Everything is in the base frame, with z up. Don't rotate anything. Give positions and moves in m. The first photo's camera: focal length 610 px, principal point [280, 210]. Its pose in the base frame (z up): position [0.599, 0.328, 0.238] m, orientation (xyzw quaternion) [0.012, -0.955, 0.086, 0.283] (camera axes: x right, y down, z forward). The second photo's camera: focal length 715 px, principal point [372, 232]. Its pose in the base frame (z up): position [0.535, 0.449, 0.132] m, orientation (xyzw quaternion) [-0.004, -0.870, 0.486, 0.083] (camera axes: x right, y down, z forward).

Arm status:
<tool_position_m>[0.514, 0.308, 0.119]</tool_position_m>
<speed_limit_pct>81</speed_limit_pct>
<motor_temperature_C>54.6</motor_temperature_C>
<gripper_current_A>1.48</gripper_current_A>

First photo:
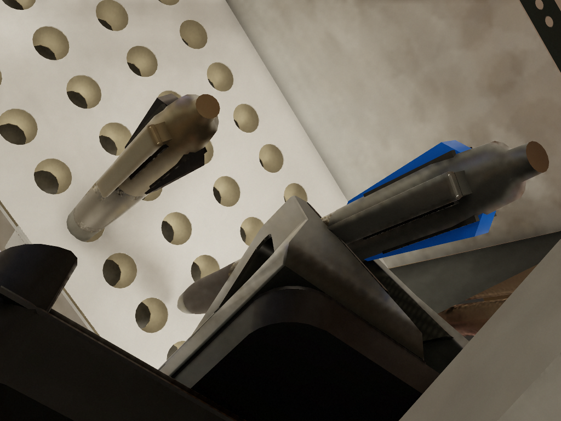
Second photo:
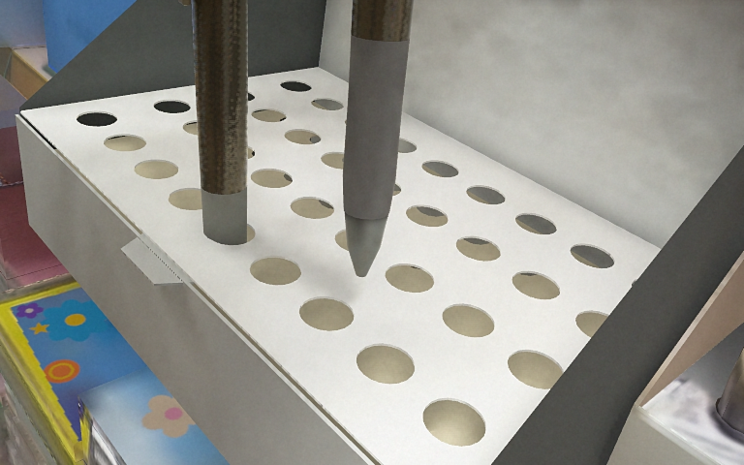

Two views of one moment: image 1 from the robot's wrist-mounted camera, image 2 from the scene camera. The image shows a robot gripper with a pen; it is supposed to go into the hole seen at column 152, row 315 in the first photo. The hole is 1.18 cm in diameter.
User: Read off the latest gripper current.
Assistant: 1.48 A

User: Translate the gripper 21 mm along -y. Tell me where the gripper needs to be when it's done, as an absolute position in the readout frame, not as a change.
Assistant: [0.514, 0.287, 0.119]

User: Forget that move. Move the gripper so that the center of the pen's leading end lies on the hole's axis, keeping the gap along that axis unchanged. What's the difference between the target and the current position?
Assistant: [0.007, 0.003, 0.000]
